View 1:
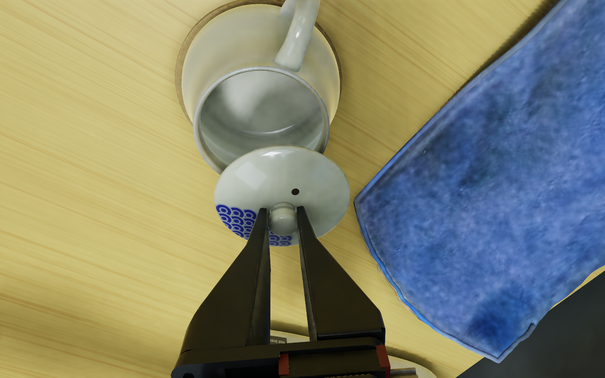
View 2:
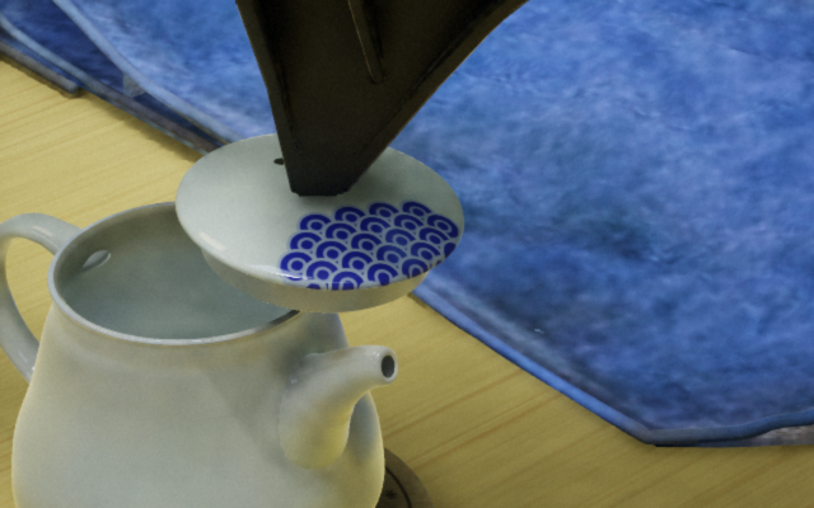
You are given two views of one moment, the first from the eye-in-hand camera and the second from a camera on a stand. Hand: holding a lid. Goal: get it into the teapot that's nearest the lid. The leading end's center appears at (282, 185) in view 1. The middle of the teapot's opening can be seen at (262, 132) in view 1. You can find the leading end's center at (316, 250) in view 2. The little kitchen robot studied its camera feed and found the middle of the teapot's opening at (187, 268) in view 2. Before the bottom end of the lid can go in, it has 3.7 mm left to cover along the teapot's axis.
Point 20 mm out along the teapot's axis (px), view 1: (262, 155)
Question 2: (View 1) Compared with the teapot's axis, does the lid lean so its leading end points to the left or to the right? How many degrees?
0.6° right
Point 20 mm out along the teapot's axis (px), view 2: (183, 189)
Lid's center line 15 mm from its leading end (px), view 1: (283, 206)
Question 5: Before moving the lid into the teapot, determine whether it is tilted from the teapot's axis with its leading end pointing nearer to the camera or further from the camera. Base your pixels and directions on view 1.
Nearer
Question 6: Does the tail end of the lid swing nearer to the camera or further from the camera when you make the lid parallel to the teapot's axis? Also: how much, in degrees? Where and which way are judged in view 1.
6.3° nearer
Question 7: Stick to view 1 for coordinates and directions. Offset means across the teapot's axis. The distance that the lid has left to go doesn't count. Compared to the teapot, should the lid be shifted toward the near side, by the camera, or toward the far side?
Toward the near side, 27.2 mm.
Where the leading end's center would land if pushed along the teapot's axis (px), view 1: (281, 181)
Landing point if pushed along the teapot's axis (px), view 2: (316, 264)
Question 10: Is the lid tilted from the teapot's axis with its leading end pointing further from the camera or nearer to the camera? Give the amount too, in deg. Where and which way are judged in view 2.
2.5° further
